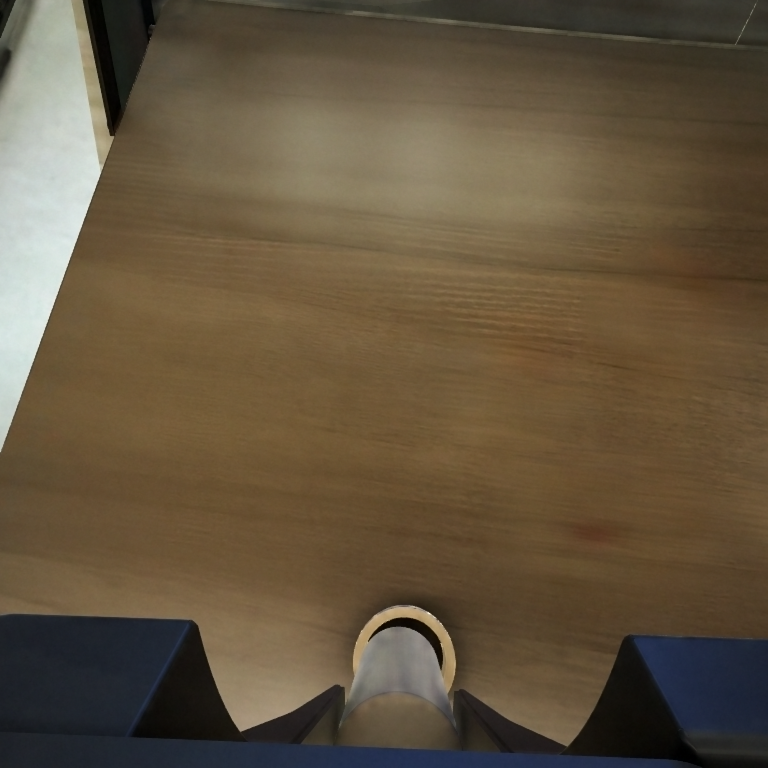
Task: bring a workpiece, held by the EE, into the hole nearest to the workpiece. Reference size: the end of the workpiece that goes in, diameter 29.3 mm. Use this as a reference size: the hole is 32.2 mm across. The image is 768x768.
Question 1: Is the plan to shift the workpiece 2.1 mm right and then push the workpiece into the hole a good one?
Not yet. Tilt the workpiece's rear end 4 degrees up in the image, pivoting on its leading end. Then make that move, and slide it straight in.
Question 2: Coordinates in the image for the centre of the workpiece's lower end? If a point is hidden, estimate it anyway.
(398, 668)
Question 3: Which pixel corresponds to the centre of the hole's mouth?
(404, 661)
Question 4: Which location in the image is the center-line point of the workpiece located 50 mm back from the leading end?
(398, 711)
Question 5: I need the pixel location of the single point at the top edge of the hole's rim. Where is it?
(403, 617)
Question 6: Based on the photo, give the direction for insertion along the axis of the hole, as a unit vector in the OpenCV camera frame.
[0.03, 0.32, 0.95]
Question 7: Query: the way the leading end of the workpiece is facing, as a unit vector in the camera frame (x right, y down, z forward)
[0.03, 0.25, 0.97]
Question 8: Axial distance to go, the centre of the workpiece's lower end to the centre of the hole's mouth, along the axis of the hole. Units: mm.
Unclear from nearly end-on: roughly 1 to 27 mm. A look from the side would settle it.
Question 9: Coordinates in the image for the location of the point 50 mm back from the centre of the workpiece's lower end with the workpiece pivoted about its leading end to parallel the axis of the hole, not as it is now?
(398, 697)
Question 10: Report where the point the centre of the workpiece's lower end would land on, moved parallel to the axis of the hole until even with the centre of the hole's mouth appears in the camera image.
(398, 662)
